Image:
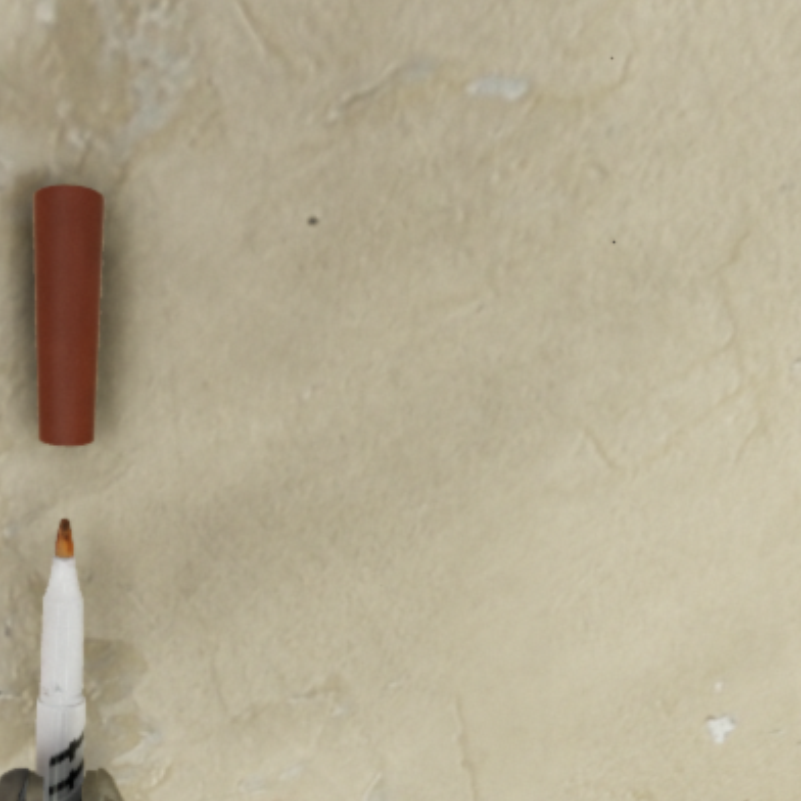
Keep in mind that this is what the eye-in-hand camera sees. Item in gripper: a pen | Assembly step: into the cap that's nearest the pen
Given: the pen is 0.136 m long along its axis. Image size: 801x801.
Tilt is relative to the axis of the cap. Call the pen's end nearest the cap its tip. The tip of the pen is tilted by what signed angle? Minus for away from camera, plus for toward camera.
-14°
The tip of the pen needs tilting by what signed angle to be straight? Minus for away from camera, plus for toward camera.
+14°
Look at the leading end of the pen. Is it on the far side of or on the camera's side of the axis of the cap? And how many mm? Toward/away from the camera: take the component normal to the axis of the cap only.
Camera's side, 8.5 mm
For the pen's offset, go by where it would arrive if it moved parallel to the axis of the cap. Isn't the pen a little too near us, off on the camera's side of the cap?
Yes
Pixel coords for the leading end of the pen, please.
[64, 518]
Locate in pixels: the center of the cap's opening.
[66, 439]
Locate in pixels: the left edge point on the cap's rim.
[42, 439]
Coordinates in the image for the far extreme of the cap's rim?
[66, 433]
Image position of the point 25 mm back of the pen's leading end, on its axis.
[62, 644]
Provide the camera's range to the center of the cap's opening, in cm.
13.8 cm
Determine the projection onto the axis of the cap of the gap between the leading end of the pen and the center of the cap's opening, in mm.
12.9 mm
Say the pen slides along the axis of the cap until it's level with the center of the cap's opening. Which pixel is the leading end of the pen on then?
[65, 450]
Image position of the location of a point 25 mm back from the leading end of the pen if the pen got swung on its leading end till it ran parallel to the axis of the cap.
[63, 632]
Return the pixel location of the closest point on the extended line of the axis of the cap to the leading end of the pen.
[65, 503]
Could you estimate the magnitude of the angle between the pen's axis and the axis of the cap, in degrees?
14°
